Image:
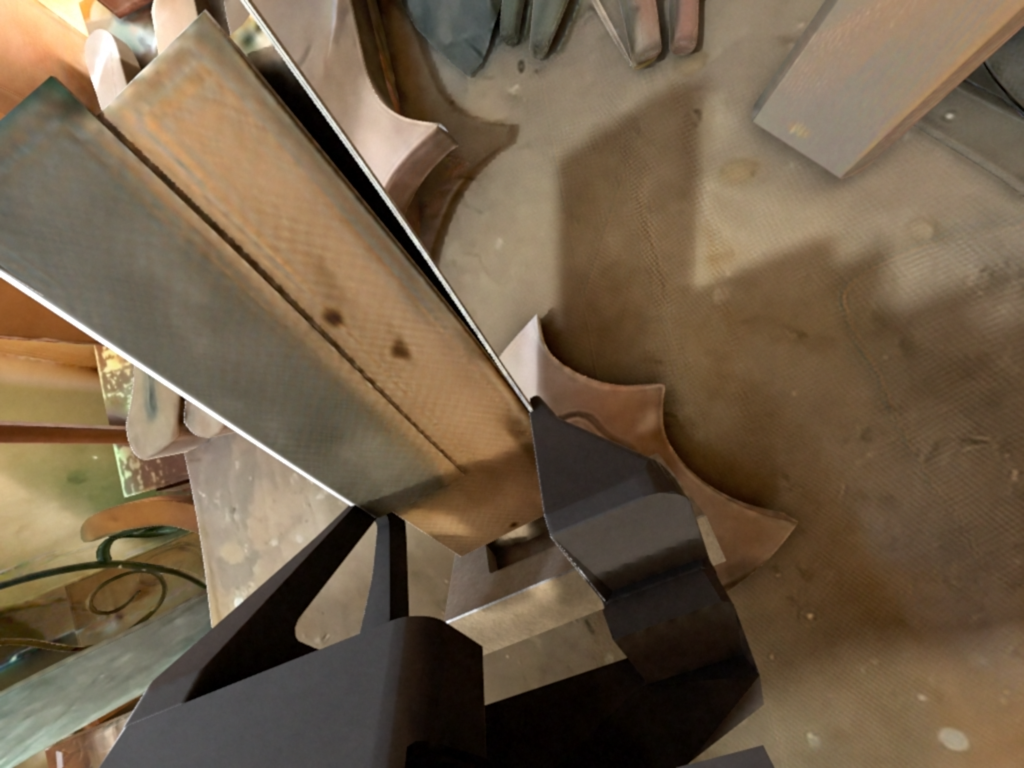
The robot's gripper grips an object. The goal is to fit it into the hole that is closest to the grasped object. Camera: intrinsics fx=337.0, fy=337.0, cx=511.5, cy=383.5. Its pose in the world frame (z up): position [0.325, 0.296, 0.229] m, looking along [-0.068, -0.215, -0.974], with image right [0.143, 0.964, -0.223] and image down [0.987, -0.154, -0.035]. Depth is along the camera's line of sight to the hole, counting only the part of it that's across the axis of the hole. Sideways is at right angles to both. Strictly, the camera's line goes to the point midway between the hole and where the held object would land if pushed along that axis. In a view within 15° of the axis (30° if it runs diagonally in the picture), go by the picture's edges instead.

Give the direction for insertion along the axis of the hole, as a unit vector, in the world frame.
[0.85, 0.28, -0.45]

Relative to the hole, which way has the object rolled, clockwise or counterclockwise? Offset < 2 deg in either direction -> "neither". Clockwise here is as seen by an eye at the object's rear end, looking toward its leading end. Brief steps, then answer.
Across its leading end, its midline runs from (455, 541) to (581, 477)
Matched to the hole, that would run from (455, 539) to (581, 478)
So it's rolled about 1° counterclockwise
Answer: neither

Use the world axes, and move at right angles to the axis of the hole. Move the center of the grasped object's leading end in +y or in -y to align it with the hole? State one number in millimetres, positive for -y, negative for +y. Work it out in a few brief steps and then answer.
Move right ≈ 6.1 mm, along [-0.45, 0.83, -0.34]
Move away from the camera ≈ 0.3 mm, along [-0.28, -0.49, -0.83]
y: 6.1 × 0.83 + 0.3 × -0.49 = 4.9 mm
Answer: -4.9

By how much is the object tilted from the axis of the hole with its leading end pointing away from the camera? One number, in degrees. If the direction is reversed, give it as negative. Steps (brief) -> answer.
If it were straight, the object would be seen about 54° from end-on
It's seen about 41° from end-on
Its rear end leans 54 - 41 = 13° towards the camera, so its leading end points away from the camera
Answer: 13

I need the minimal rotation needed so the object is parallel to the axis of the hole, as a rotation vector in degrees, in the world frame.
[4, -15, -1]
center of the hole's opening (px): (547, 530)
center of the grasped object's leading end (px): (516, 510)
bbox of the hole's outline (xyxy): [485, 490, 620, 572]
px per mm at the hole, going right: 2.2
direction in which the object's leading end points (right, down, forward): [0.49, 0.67, 0.55]
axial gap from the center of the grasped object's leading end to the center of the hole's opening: 19.4 mm
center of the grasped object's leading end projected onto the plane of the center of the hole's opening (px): (536, 539)
